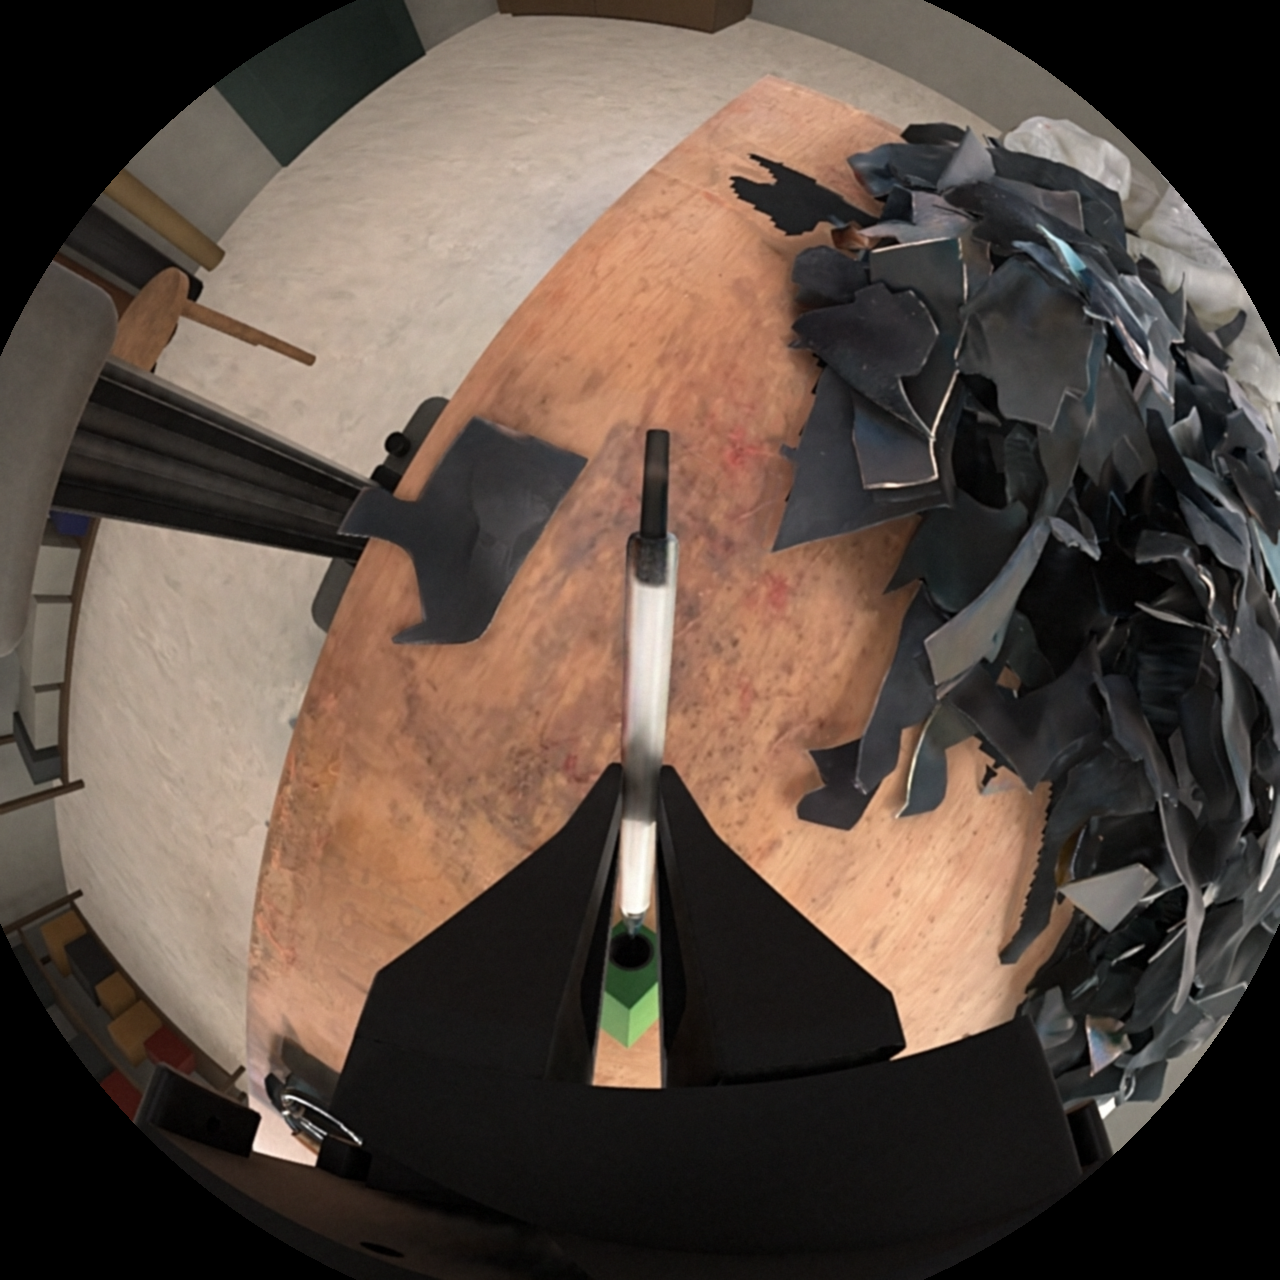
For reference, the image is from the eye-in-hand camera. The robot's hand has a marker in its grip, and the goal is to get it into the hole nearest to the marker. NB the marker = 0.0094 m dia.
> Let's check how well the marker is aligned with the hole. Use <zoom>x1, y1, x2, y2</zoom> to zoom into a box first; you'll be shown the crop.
<zoom>570, 870, 700, 1000</zoom>
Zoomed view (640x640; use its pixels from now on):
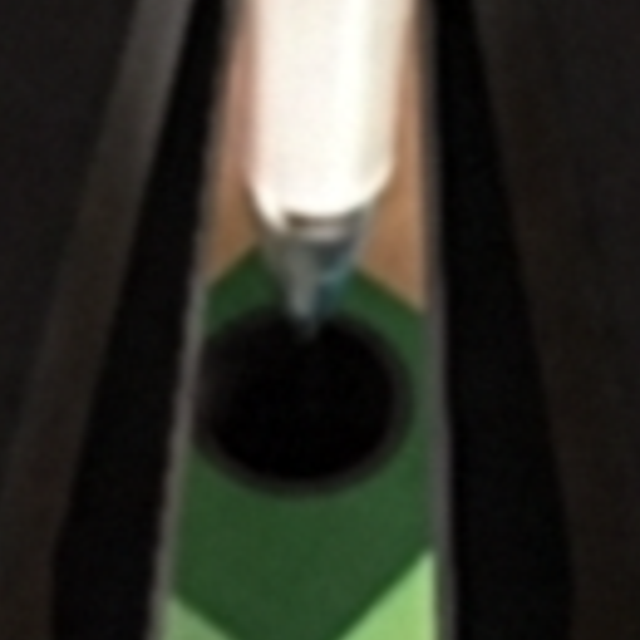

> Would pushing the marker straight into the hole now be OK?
No. Move the marker 0.003 m towards the camera. Then guide it straight in.
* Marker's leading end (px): (304, 339)
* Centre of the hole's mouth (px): (297, 398)
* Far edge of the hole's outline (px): (301, 317)
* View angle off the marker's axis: 29 deg
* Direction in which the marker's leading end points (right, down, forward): [-0.04, 0.90, 0.44]

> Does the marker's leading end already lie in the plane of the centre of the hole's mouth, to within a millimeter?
No
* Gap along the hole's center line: 0.003 m
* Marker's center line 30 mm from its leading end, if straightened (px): (315, 111)
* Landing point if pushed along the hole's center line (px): (303, 357)
